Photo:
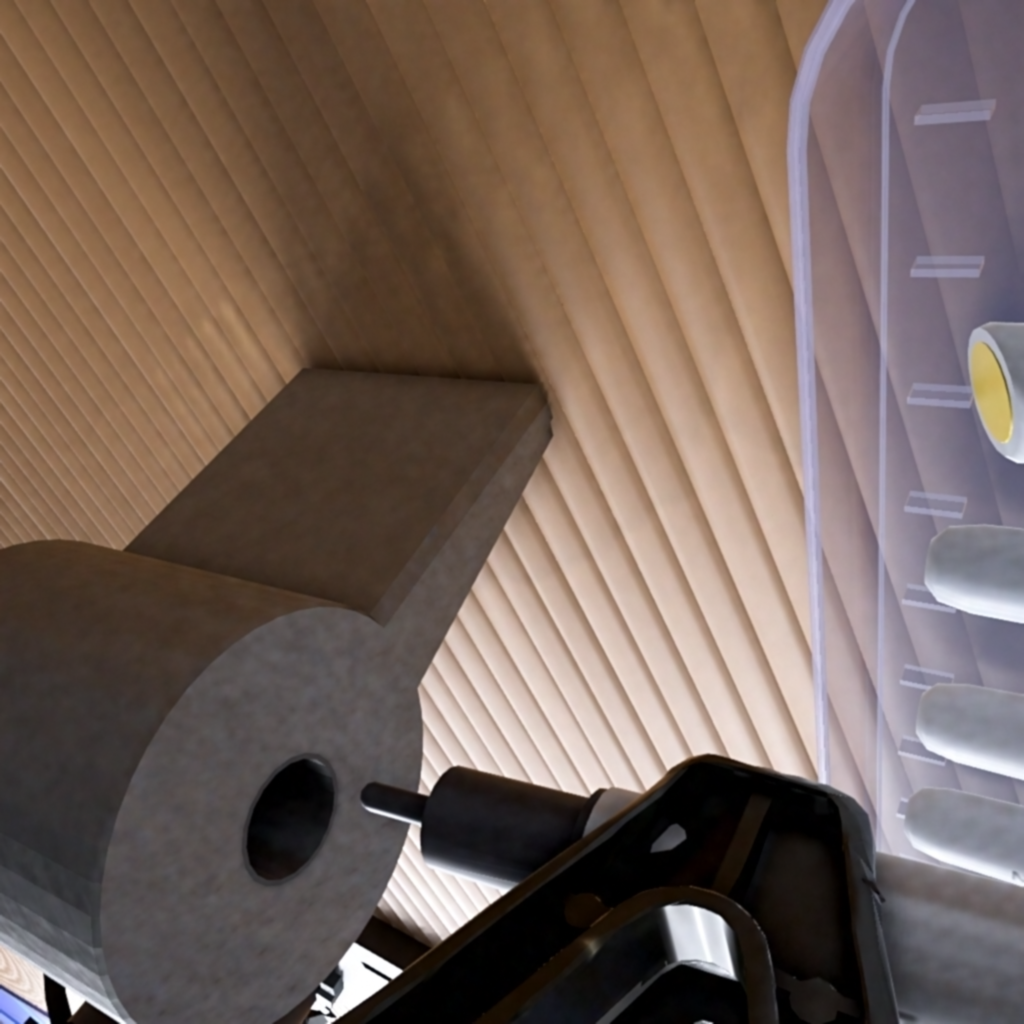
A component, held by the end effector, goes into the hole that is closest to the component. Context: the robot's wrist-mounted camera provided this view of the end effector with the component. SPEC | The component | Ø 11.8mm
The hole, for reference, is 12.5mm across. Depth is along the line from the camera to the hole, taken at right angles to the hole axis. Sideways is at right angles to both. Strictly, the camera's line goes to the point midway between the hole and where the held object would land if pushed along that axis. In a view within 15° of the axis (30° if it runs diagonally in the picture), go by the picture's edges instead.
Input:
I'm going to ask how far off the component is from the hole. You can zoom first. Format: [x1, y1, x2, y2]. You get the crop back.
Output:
[190, 500, 680, 990]
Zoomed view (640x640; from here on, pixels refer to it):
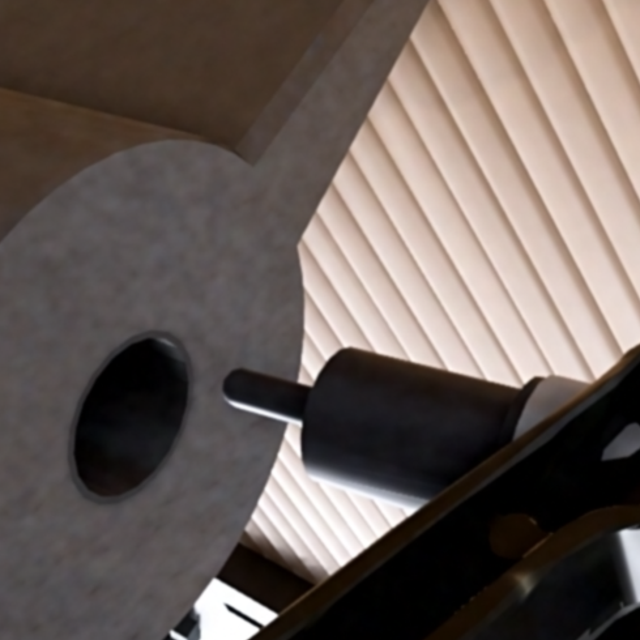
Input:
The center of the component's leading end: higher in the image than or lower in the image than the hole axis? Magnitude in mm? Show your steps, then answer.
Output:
Leading end at (225, 382), hole at (134, 416)
Gap along the axis ≈ 10.1 mm
Pushed straight in, it lands at (126, 345)
Its miss has a component of 62.8 px toward the top of the picture
Scale that way ≈ 13.67 px/mm
Offset = 62.8 / 13.67 = 4.6 mm
Answer: higher, 4.6 mm
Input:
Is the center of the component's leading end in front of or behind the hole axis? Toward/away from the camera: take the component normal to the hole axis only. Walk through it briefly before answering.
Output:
Leading end at (225, 382), hole at (134, 416)
Gap along the axis ≈ 10.1 mm
Pushed straight in, it lands at (126, 345)
Its miss has a component of 35.8 px toward the viewer
Scale that way ≈ 8.16 px/mm
Offset = 35.8 / 8.16 = 4.4 mm
Answer: in front
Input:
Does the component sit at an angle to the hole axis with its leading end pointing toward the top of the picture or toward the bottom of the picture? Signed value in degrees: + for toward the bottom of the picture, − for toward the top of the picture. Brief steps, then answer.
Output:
Leading end at (225, 382)
20 mm back along its center line: (473, 451)
If it were straight, that would be at (462, 471)
The difference has a component of 23.2 px toward the top of the picture
At about 16.18 px/mm, that's 23.2 / 16.18 = 1.4 mm
Its rear end leans asin(1.4 / 20) = 4° that way, so its leading end points toward the bottom of the picture
Answer: 4
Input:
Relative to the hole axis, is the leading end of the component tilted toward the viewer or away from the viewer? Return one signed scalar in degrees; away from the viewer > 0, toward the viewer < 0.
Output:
-2
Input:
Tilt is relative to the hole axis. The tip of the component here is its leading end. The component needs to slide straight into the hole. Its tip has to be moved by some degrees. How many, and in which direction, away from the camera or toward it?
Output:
2 degrees, away from the camera.
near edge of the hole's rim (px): (85, 398)
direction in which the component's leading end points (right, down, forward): [-0.89, -0.09, 0.46]
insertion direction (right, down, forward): [-0.85, -0.13, 0.52]
